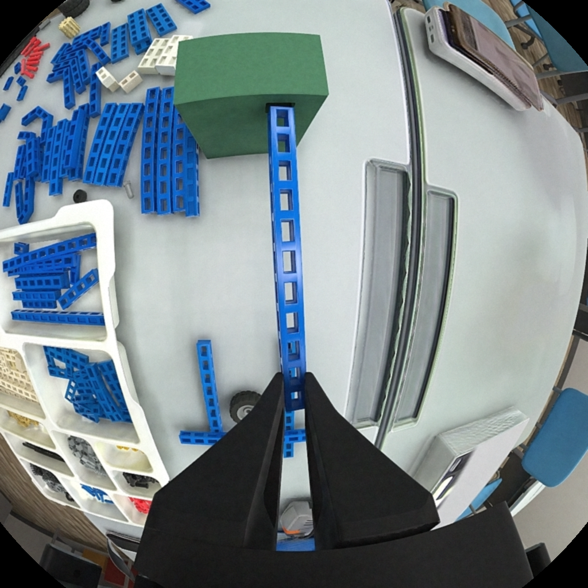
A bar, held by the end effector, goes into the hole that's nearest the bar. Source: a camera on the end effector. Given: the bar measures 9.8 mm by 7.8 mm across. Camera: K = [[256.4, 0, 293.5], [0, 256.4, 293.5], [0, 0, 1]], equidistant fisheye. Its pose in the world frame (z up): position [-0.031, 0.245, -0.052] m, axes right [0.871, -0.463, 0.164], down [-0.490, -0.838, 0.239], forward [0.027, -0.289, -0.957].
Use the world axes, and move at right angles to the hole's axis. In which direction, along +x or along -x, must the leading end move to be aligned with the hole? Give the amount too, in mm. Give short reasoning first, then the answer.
Move right ≈ -0.2 mm, along [0.91, -0.40, 0.15]
Move to the far side ≈ 2.4 mm, along [0.13, -0.06, -0.99]
x: -0.2 × 0.91 + 2.4 × 0.13 = 0.1 mm
=> 0.1 mm +x

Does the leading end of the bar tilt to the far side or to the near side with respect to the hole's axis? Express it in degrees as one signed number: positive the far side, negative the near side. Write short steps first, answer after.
If it were straight, the bar would be seen about 64° from end-on
It's seen about 59° from end-on
Its back end leans 64 - 59 = 5° to the near side, so its leading end points to the far side
=> 5

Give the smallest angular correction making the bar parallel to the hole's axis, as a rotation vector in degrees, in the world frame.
[4, -2, 2]

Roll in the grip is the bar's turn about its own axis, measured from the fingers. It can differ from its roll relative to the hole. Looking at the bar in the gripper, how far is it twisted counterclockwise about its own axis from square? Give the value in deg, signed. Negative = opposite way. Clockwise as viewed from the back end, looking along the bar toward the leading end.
-14

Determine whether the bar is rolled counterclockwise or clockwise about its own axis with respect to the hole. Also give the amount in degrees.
4 degrees clockwise

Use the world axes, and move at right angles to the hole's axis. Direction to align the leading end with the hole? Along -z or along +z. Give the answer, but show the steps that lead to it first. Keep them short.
Move right ≈ -0.2 mm, along [0.91, -0.40, 0.15]
Move to the far side ≈ 2.4 mm, along [0.13, -0.06, -0.99]
z: -0.2 × 0.15 + 2.4 × -0.99 = -2.4 mm
=> -z

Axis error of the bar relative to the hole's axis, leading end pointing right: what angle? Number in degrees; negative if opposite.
1

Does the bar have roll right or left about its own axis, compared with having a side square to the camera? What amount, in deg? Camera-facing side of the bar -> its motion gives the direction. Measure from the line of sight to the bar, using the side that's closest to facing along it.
12 degrees right

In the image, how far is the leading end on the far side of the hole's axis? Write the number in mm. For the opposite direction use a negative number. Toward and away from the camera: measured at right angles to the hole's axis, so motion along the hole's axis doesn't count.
-2.4

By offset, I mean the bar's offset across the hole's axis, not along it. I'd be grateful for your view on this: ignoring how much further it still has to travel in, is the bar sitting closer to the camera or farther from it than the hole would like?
closer

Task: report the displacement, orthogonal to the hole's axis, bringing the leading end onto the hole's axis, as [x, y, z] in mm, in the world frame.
[0.2, -0.1, -2.4]

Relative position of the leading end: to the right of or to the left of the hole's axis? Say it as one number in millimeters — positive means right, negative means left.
0.2
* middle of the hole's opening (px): (279, 107)
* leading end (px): (280, 110)
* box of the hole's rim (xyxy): [264, 102, 295, 113]
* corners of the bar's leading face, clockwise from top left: (269, 105), (294, 106), (289, 115), (267, 114)
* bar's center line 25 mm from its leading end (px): (282, 163)
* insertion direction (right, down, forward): [-0.07, -0.96, -0.25]
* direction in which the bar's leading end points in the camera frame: [-0.05, -0.98, -0.17]
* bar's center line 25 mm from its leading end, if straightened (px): (284, 165)
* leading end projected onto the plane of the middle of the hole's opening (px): (279, 105)
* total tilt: 5 degrees
